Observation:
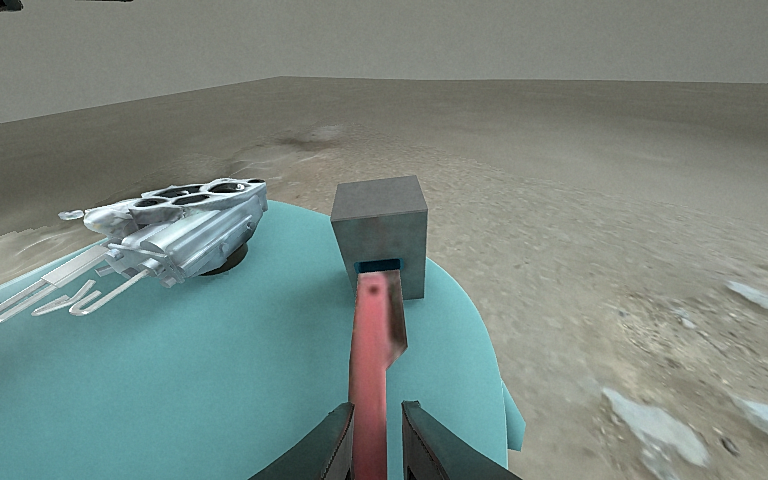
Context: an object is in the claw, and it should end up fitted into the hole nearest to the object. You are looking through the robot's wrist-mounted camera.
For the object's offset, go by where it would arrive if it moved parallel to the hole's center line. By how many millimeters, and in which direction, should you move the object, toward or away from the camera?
1.7 mm away from the camera

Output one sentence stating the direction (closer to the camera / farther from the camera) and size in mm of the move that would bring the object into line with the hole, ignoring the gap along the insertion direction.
Move it 1.7 mm farther from the camera.

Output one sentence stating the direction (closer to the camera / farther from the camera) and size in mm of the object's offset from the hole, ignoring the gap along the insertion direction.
The object is 1.7 mm closer to the camera.

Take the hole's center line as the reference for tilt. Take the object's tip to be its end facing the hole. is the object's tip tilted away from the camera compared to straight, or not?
no

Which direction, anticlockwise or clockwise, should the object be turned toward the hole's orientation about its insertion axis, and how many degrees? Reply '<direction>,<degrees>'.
anticlockwise,4

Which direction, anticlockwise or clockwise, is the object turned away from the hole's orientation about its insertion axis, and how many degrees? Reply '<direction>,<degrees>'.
clockwise,4

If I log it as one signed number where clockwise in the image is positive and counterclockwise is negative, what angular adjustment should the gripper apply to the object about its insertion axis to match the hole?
-4°
